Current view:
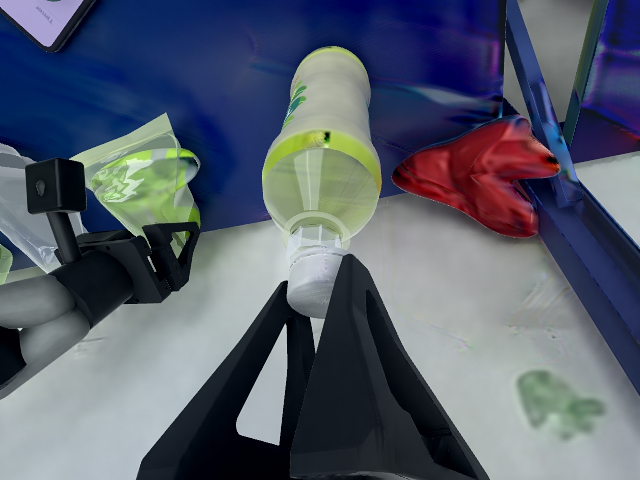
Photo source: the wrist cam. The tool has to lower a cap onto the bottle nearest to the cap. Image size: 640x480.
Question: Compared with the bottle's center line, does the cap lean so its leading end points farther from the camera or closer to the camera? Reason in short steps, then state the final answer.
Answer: If it were straight, the cap would be seen about 49° from end-on
It's seen about 54° from end-on
Its rear end leans 54 - 49 = 5° farther from the camera, so its leading end points closer to the camera
=> closer
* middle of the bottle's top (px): (314, 261)
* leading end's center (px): (325, 269)
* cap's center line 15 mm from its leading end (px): (324, 300)
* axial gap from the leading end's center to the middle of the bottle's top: 4.0 mm
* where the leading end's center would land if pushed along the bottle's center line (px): (326, 262)
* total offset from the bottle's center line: 5.3 mm
